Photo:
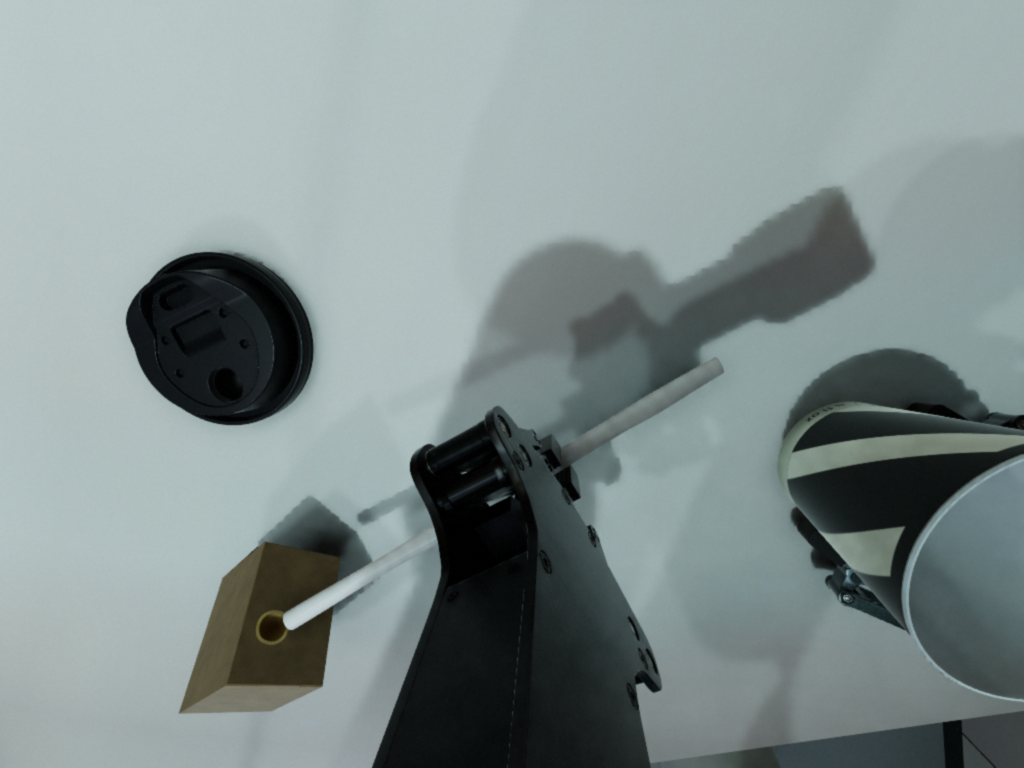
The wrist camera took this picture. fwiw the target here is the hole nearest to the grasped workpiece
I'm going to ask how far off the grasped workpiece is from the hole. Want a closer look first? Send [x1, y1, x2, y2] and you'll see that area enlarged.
[240, 560, 340, 660]
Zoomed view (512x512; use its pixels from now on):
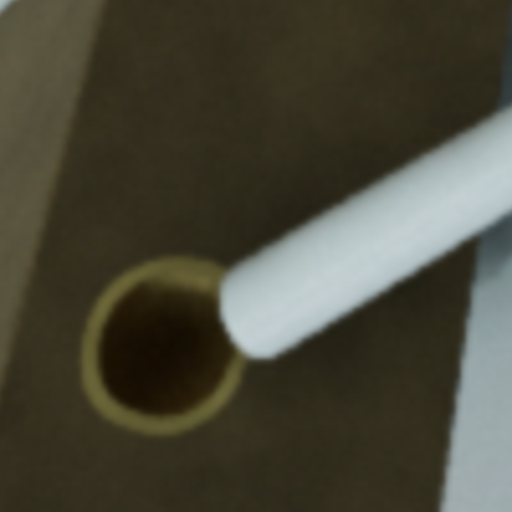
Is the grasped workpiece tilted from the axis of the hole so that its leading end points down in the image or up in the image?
down
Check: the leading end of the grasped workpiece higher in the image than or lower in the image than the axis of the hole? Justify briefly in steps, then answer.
Leading end at [255, 310], hole at [170, 342]
Gap along the axis ≈ 14.9 mm
Pushed straight in, it lands at [169, 366]
Its miss has a component of 24.0 px down in the image
Scale that way ≈ 13.64 px/mm
Offset = 24.0 / 13.64 = 1.8 mm
=> lower
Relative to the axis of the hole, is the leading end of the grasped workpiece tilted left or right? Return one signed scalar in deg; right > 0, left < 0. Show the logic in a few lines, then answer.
Leading end at [255, 310]
10 mm back along its center line: [358, 249]
If it were straight, that would be at [316, 271]
The difference has a component of 36.0 px right
At about 12.01 px/mm, that's 36.0 / 12.01 = 3.0 mm
Its rear end leans asin(3.0 / 10) = 17° that way, so its leading end points left
=> -17
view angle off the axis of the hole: 26°
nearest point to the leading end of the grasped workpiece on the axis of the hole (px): [256, 285]
